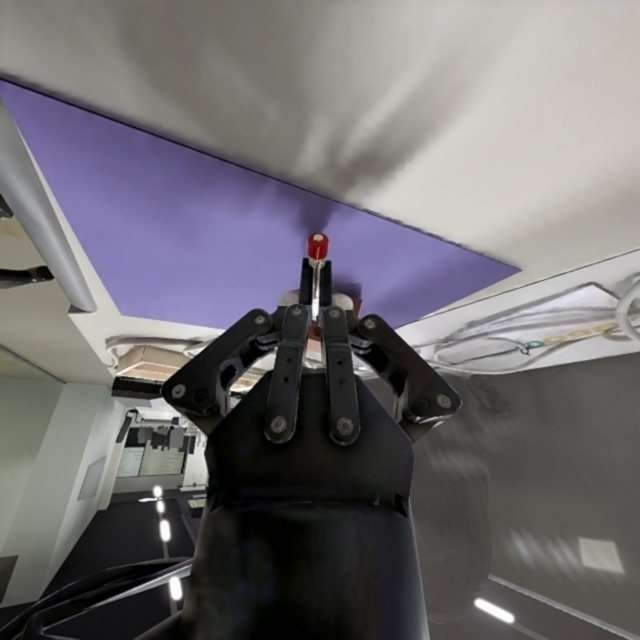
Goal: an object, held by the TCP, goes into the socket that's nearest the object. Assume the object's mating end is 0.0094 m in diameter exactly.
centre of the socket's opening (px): [318, 331]
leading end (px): [314, 319]
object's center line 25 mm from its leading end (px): [315, 300]
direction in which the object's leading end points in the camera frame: [-0.05, 0.55, 0.83]
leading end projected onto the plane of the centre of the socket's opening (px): [316, 331]
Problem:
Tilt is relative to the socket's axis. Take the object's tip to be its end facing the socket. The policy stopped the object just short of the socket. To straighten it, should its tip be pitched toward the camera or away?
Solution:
Its tip should be pitched away from the camera.
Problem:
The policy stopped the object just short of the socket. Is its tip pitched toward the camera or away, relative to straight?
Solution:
Its tip is pitched toward the camera.
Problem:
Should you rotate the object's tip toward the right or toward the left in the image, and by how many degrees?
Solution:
Toward the right, 9°
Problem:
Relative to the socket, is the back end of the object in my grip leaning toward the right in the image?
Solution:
Yes
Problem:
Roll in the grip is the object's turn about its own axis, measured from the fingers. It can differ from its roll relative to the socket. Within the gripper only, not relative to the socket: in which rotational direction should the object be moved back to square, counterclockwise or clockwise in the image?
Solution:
Counterclockwise
